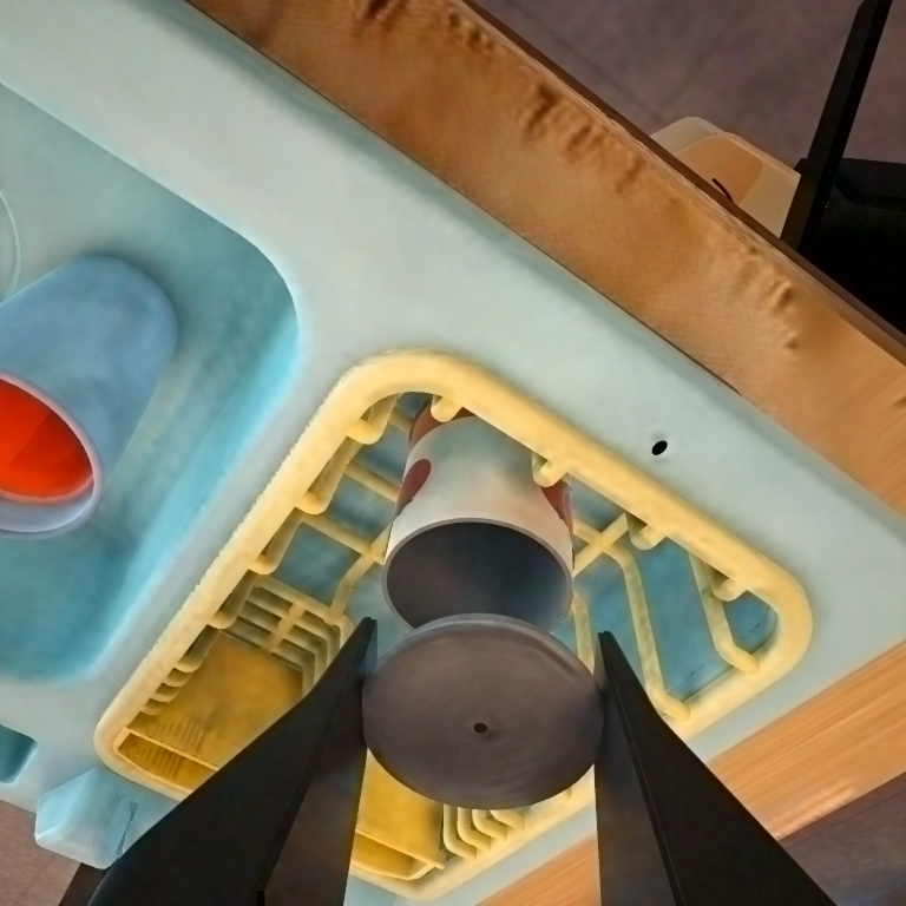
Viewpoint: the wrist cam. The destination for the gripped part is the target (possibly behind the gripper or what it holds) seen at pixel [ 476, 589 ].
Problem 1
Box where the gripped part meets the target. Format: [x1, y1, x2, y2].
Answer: [280, 430, 720, 870]
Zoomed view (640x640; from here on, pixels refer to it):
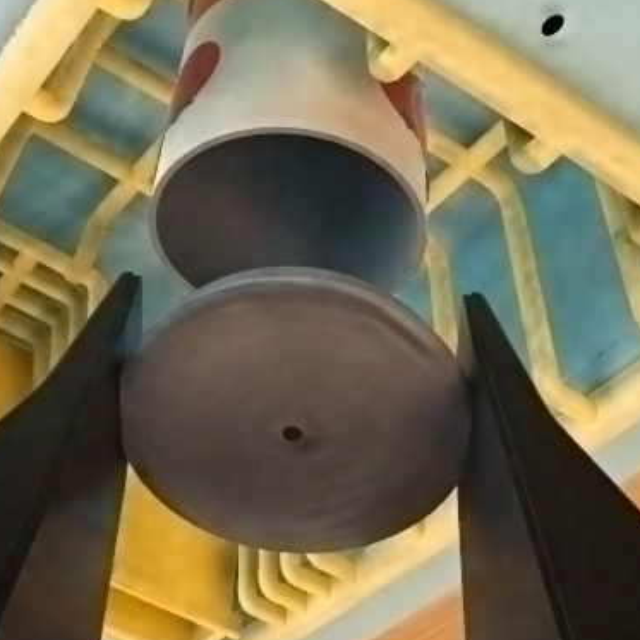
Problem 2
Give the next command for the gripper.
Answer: Tilt the gripped part's tail end 9° away from the camera, pivoting on its leading end. Move the gripped part 3.0 mm left and 6.8 mm away from the camera. Then slide it straight in.
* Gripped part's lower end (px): [295, 389]
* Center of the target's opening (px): [286, 231]
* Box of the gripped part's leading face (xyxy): [142, 264, 453, 501]
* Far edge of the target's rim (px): [280, 319]
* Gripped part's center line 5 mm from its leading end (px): [294, 417]
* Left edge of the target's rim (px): [154, 220]
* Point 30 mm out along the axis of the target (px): [273, 386]
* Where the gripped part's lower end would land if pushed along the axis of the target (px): [308, 201]
